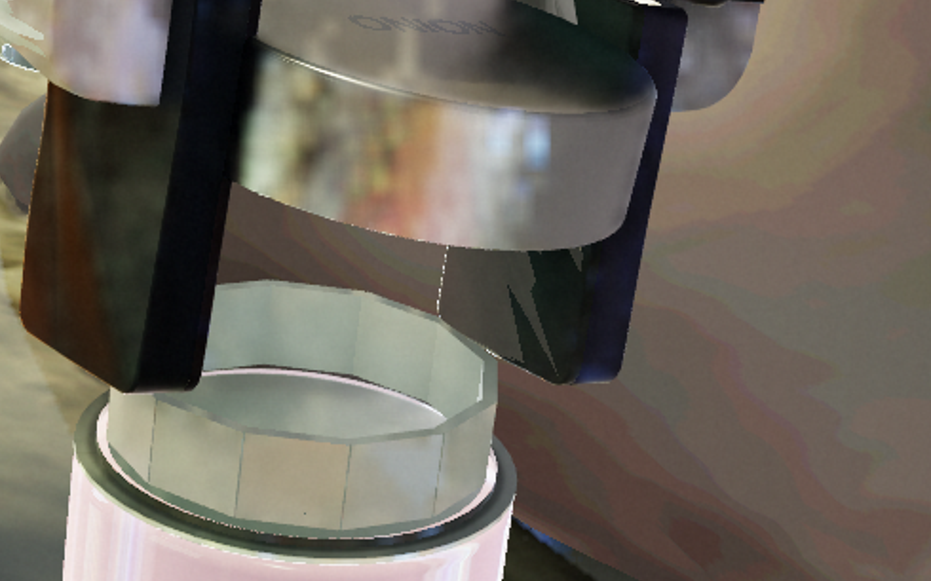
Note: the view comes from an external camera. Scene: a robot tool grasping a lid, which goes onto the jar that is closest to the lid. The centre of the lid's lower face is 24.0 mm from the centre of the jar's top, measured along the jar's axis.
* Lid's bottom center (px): (392, 161)

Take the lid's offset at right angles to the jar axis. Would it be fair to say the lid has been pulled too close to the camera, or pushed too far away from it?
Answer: pulled

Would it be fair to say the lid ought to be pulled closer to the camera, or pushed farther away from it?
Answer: pushed
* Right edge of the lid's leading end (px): (624, 213)
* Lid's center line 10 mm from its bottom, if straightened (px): (405, 57)
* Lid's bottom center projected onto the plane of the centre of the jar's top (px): (361, 399)
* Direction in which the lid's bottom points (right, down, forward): [-0.22, 0.91, 0.34]
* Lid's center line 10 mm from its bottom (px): (416, 57)
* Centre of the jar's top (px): (308, 358)

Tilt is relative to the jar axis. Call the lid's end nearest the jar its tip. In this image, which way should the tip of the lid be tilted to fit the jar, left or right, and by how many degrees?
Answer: Right, 5.8 degrees

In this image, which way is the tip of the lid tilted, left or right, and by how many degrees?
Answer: Left, 5.8 degrees
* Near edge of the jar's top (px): (296, 441)
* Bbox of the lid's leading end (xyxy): [156, 79, 623, 252]

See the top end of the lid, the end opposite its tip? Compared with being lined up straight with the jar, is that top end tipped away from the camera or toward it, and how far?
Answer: Away from the camera, 3.6 degrees.

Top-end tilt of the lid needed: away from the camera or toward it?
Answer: The top end needs tilting 3.6° toward the camera.
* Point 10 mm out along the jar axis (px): (320, 262)
